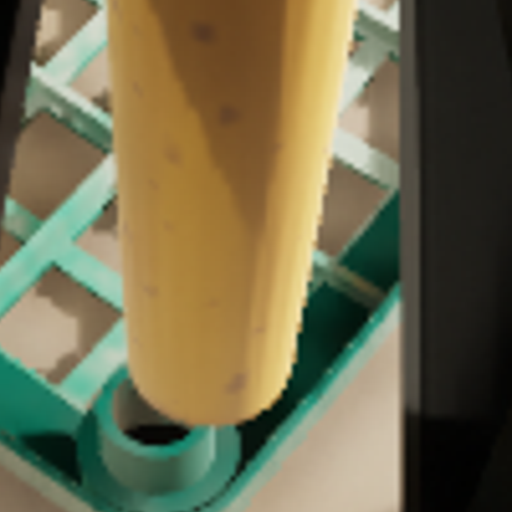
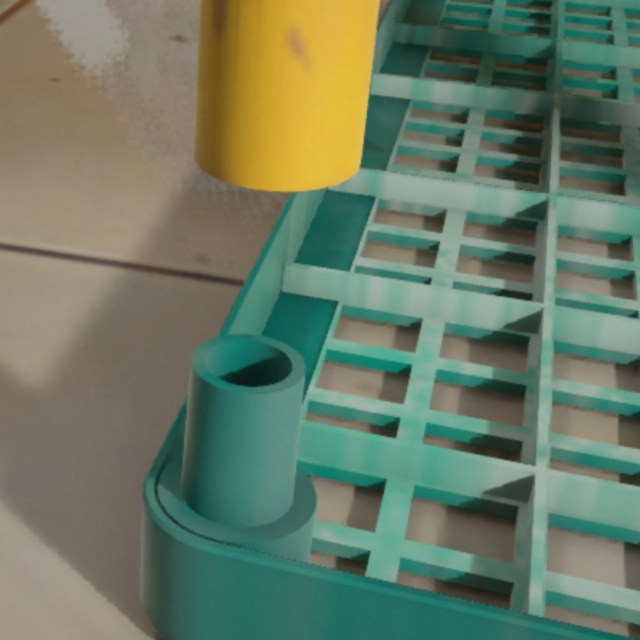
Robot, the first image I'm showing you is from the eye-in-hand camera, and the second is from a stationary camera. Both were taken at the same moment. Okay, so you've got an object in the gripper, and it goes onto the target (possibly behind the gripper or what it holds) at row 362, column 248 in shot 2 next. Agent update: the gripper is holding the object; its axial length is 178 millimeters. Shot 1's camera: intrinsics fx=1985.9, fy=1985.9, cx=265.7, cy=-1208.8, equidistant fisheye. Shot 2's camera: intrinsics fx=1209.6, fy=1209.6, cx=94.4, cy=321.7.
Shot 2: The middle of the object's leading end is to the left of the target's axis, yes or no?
No
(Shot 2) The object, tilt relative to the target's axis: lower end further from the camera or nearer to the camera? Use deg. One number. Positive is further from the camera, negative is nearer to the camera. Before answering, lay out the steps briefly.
If it were straight, the object would be seen about 68° from end-on
It's seen about 67° from end-on
Its tail end leans 68 - 67 = 1° nearer to the camera, so its lower end points further from the camera
Answer: 1
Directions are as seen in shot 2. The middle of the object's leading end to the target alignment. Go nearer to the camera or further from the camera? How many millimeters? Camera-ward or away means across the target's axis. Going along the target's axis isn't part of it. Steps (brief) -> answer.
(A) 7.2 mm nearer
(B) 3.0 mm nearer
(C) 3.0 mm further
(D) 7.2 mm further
Shot 2: lower end at x=276, y=157, target at x=248, y=362
Shot 1: lower end at x=209, y=355, target at x=155, y=407
Let g be the gap along the axis, d the offset away from shot 2's camera, and s the offset to the right in shot 2
s ≈ 1.1 mm
In shot 2 it looks 24.5 mm out along the axis: 0.85 g + 0.52 d = 24.5
In shot 1 it looks 6.7 mm across the axis (right is positive): -0.86 d + 0.5 s = 6.7
Solving: g = 33.2 mm, d = -7.2 mm
Answer: D
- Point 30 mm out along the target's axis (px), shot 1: x=152, y=345
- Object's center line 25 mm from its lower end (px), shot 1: x=213, y=296
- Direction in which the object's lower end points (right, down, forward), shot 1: [-0.04, 0.88, 0.48]
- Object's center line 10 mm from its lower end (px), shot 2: x=282, y=75
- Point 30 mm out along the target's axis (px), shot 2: x=267, y=158
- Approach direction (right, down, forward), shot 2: [-0.01, 0.87, 0.50]
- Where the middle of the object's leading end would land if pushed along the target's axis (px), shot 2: x=254, y=391
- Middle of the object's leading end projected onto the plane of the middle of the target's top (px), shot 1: x=207, y=422
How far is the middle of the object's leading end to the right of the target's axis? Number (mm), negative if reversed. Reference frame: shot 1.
6.8
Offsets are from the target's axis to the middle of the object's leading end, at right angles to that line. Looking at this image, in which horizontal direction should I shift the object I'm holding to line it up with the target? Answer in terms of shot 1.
To the left.
